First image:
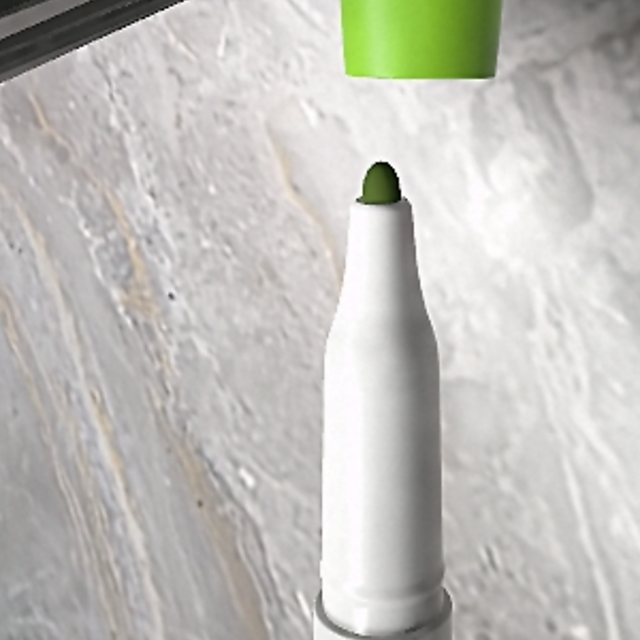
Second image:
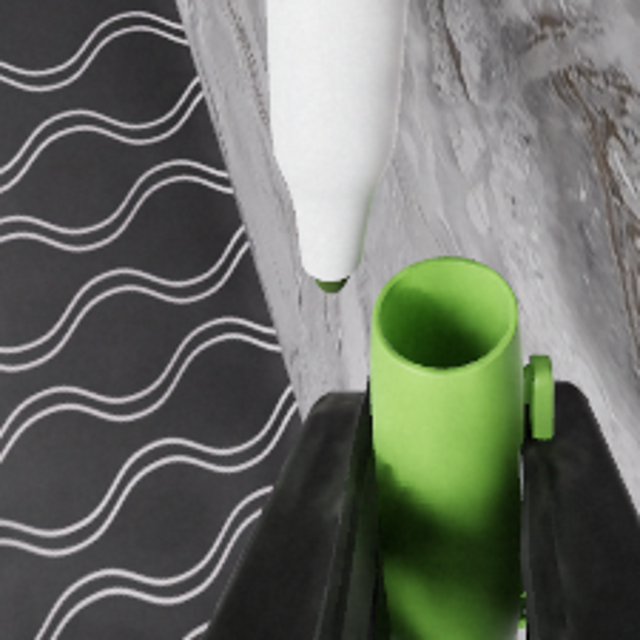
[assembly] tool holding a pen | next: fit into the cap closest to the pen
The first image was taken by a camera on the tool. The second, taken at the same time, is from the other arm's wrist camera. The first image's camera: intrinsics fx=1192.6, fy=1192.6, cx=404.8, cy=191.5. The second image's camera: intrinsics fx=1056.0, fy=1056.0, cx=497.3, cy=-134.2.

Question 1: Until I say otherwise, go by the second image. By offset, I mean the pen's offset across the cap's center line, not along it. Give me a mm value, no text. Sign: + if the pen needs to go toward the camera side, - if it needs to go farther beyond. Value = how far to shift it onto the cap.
-1.6
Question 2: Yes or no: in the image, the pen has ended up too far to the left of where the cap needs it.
Yes
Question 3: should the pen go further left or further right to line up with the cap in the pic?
further right
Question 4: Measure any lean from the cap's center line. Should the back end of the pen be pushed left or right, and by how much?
Left, 5°
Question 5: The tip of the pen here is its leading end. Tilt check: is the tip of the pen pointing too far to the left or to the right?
left
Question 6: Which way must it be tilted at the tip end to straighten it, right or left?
right
